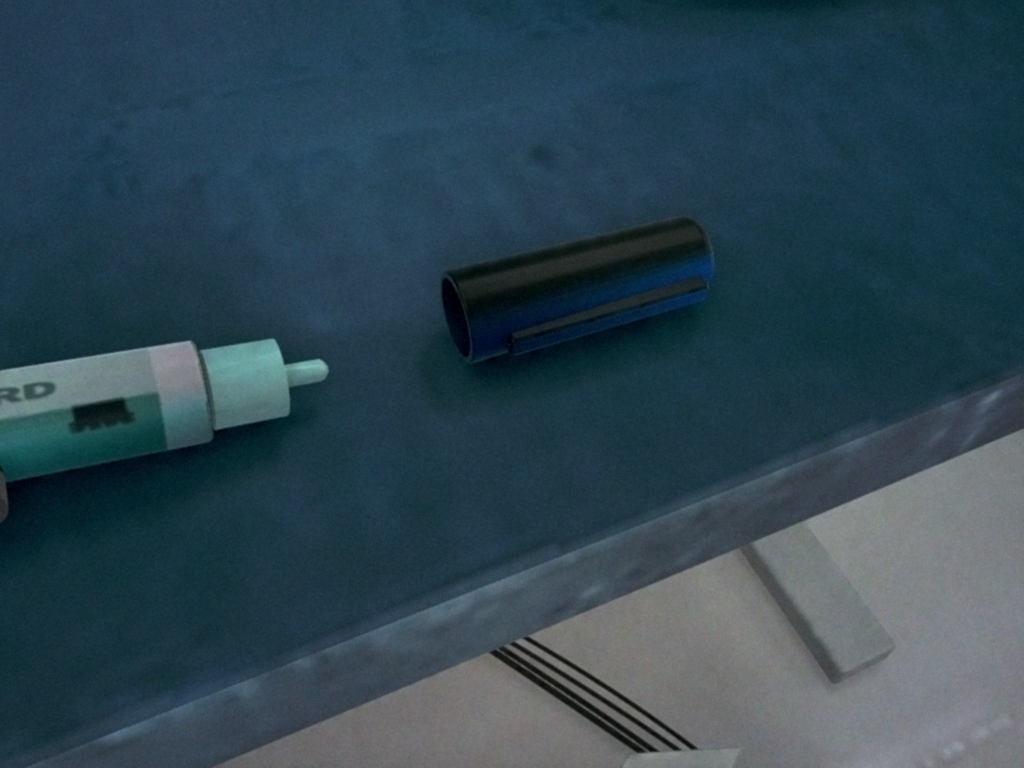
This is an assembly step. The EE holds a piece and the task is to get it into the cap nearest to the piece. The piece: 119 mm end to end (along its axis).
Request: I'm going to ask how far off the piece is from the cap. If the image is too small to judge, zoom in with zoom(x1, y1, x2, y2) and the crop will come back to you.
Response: zoom(0, 150, 500, 650)
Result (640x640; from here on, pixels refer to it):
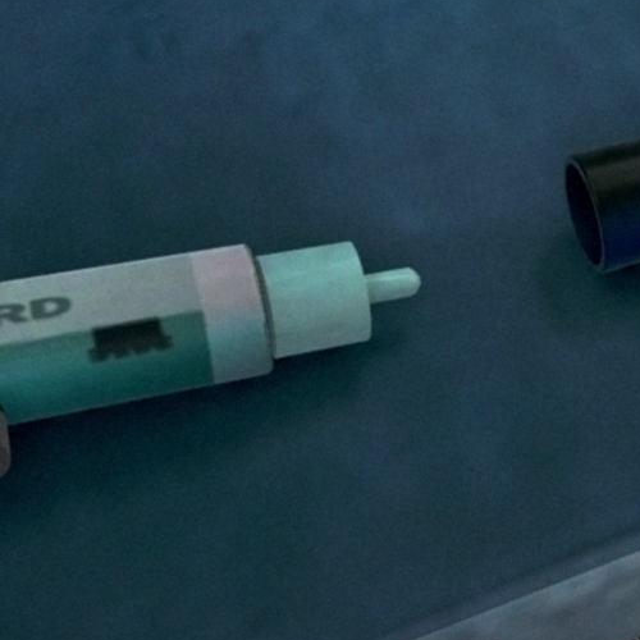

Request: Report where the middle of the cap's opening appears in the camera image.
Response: [583, 214]

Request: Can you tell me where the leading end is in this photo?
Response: [419, 279]

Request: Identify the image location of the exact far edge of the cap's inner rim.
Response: [572, 218]

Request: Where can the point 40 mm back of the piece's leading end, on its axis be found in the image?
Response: [79, 340]

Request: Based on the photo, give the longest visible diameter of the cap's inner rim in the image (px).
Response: 105 px

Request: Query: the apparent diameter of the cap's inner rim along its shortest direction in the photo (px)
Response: 24 px

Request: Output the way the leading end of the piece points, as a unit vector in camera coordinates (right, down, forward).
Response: [0.91, -0.18, 0.38]

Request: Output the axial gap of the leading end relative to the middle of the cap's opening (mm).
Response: 22.8 mm

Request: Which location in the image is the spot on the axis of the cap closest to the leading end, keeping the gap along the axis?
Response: [414, 261]

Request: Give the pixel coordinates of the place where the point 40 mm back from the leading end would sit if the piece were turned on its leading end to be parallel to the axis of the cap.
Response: [91, 371]

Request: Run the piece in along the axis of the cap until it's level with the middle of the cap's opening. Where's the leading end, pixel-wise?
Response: [588, 232]

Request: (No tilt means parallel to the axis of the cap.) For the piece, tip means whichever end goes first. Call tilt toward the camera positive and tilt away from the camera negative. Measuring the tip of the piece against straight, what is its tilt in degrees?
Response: -7°

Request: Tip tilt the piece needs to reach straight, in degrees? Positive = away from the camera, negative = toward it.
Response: -7°

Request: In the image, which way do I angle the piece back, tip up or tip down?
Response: Tip up

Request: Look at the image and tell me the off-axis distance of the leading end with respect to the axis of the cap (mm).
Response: 2.4 mm
